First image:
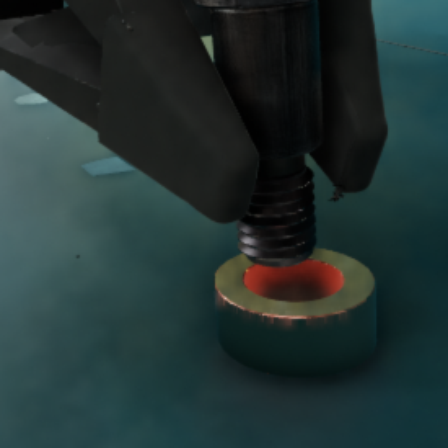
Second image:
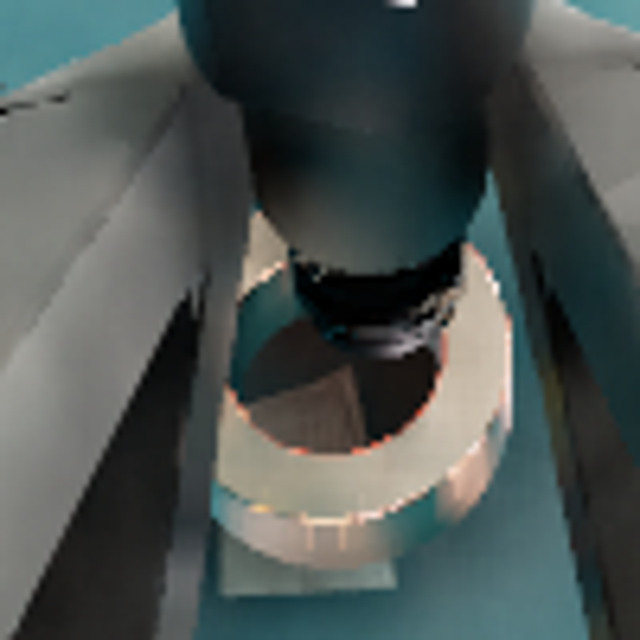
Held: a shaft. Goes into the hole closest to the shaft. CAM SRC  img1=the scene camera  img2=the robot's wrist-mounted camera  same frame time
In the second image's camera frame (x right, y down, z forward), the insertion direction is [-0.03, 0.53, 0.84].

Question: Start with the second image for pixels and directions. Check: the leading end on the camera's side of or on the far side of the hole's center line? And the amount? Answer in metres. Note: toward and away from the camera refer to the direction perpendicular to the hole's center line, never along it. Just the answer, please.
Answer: 0.0015 m to the far side

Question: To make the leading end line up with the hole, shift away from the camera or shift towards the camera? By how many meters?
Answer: 0.0015 m towards

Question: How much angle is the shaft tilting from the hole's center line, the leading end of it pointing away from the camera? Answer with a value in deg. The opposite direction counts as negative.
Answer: 0

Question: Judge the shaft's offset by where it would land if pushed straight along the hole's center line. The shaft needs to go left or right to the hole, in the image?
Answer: Left

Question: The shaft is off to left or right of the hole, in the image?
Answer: Right

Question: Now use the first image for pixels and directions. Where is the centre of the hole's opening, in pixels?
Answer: [292, 278]

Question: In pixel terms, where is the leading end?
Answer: [275, 253]

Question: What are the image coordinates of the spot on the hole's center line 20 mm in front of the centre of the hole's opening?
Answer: [287, 160]

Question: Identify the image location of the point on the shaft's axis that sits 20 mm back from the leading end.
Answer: [268, 130]

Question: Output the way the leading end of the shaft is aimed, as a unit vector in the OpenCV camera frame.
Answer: [0.12, 0.96, 0.26]

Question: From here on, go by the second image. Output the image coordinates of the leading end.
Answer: [382, 288]

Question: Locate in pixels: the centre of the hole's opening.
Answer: [334, 350]

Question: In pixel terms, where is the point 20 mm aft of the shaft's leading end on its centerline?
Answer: [372, 157]

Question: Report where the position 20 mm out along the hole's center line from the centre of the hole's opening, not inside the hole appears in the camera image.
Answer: [316, 228]

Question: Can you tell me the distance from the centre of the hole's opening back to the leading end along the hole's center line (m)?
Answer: 0.0060

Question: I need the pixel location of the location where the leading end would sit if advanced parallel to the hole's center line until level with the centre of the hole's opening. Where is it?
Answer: [386, 323]

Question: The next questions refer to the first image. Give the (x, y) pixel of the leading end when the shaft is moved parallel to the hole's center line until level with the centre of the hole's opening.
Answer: [277, 287]
